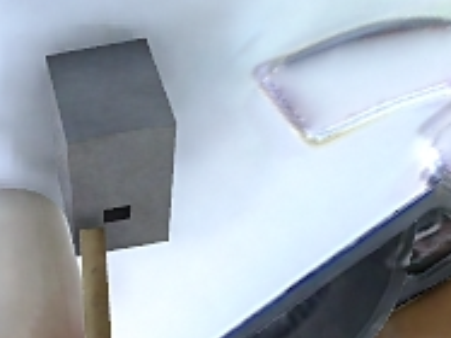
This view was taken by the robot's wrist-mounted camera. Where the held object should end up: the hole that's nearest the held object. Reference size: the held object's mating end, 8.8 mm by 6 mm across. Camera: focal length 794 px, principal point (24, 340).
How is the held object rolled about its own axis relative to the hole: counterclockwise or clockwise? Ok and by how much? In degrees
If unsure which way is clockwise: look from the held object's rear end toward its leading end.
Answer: Can't tell exactly from this view: probably between 9° clockwise and 25° counterclockwise. A closer look or another angle would help.

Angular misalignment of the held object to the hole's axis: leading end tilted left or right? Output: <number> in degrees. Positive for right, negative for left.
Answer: 8

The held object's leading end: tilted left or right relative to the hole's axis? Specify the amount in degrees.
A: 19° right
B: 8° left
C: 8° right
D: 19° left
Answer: C

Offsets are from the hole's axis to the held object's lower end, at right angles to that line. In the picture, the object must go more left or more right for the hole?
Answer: More right

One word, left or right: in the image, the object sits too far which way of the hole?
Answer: left

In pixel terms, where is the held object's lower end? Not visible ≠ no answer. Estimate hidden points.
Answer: (92, 234)

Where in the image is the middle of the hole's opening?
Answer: (117, 214)

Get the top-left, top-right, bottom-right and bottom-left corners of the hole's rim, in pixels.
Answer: (103, 209), (130, 205), (130, 218), (103, 223)

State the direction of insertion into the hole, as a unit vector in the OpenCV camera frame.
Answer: [-0.14, -0.82, 0.56]

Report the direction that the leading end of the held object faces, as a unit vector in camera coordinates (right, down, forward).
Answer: [0.00, -0.84, 0.55]

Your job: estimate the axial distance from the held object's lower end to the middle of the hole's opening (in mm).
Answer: 5.1 mm

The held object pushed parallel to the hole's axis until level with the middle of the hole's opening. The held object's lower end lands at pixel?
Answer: (89, 223)
